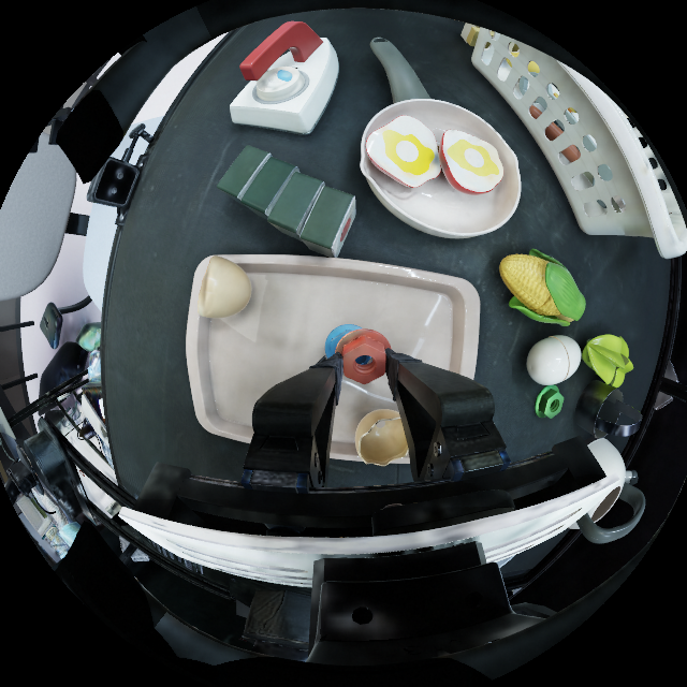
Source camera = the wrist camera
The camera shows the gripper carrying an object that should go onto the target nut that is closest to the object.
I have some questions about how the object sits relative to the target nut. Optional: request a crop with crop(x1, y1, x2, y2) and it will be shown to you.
crop(310, 300, 420, 410)
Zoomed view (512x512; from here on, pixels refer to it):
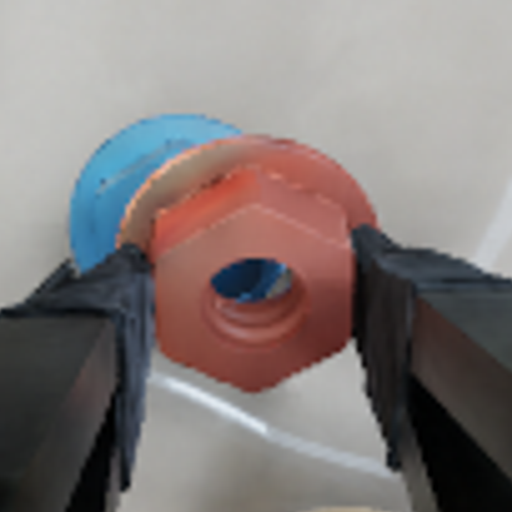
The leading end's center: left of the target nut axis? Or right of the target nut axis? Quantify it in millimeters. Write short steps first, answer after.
Leading end at [248, 253], target nut at [178, 241]
Gap along the axis ≈ 14.9 mm
Pushed straight on, it lands at [245, 231]
Its miss has a component of 67.5 px right
Scale that way ≈ 7.05 px/mm
Offset = 67.5 / 7.05 = 9.6 mm
Final answer: 9.6 mm right
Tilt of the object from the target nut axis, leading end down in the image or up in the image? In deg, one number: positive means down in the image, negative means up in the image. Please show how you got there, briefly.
Leading end at [248, 253]
10 mm back along its center line: [253, 292]
If it were straight, that would be at [251, 271]
The difference has a component of 21.9 px down in the image
At about 7.9 px/mm, that's 21.9 / 7.9 = 2.8 mm
Its rear end leans asin(2.8 / 10) = 16° that way, so its leading end points up in the image
Final answer: -16
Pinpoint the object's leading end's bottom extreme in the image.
[244, 363]
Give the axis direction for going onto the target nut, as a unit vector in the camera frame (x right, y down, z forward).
[0.05, -0.17, 0.98]
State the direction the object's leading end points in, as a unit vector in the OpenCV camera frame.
[0.02, -0.44, 0.90]
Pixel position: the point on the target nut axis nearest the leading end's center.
[174, 265]
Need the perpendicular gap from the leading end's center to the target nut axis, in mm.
9.7
